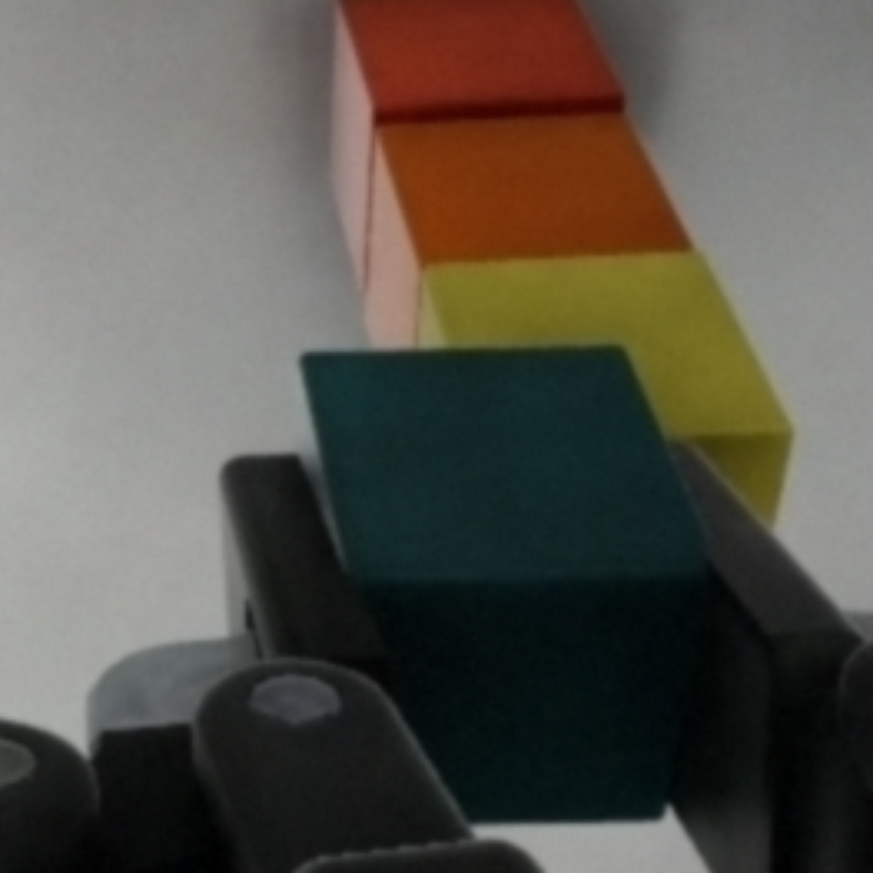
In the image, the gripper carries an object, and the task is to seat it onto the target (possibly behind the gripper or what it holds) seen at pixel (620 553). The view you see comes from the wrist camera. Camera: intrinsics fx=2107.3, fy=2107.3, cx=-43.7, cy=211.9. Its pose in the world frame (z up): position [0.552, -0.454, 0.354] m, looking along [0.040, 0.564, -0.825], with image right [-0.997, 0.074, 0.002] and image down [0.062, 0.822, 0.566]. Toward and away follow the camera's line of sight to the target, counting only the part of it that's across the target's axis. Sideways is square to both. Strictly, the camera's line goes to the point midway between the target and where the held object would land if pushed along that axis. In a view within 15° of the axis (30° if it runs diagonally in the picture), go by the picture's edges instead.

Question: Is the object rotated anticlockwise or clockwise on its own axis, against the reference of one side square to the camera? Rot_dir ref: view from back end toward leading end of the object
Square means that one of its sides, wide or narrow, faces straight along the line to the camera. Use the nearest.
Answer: clockwise

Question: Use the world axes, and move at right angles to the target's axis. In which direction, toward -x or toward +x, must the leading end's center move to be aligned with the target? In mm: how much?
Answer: -x, 15.9 mm

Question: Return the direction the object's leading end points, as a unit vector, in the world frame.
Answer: [0.00, 0.01, -1.00]

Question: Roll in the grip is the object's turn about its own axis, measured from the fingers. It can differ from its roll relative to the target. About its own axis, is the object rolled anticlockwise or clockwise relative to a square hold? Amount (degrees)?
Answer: clockwise, 1 degree

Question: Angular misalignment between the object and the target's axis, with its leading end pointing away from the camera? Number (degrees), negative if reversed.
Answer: +1

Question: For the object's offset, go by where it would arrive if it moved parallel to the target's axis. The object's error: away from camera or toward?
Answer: Toward the camera.

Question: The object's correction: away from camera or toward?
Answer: Away from the camera.
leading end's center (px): [444, 469]
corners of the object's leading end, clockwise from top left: [296, 346], [626, 339], [579, 582], [276, 589]
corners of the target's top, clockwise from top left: [478, 444], [801, 428], [752, 654], [454, 668]
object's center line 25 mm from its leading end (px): [514, 702]
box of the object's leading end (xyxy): [276, 339, 626, 589]
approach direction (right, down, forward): [0.00, -0.57, 0.82]
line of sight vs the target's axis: 46 degrees
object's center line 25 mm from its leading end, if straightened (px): [512, 705]
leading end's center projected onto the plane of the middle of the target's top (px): [438, 451]
